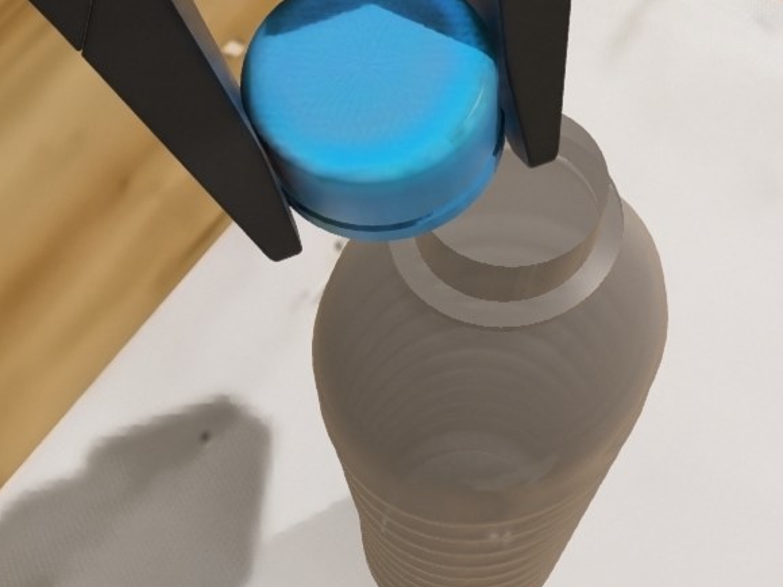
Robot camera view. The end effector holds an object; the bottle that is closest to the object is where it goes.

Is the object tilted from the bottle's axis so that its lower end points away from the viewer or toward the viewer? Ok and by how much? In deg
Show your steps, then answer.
If it were straight, the object would be seen about 35° from end-on
It's seen about 31° from end-on
Its upper end leans 35 - 31 = 4° toward the viewer, so its lower end points away from the viewer
=> away, 4°

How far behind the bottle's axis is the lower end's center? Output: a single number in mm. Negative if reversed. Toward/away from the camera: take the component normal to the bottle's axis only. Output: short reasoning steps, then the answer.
Lower end at (385, 131), bottle at (512, 180)
Gap along the axis ≈ 3.1 mm
Pushed straight on, it lands at (387, 144)
Its miss has a component of 44.1 px away from the viewer
Scale that way ≈ 6.23 px/mm
Offset = 44.1 / 6.23 = 7.1 mm
=> 7.1

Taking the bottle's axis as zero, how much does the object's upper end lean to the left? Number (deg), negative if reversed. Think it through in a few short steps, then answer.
Lower end at (385, 131)
10 mm back along its center line: (373, 92)
If it were straight, that would be at (378, 86)
The difference has a component of 4.4 px to the left
At about 8.08 px/mm, that's 4.4 / 8.08 = 0.5 mm
Its upper end leans asin(0.5 / 10) = 3° that way, so its lower end points to the right
=> 3
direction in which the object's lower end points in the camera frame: [0.00, 0.44, 0.90]
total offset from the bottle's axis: 17.8 mm
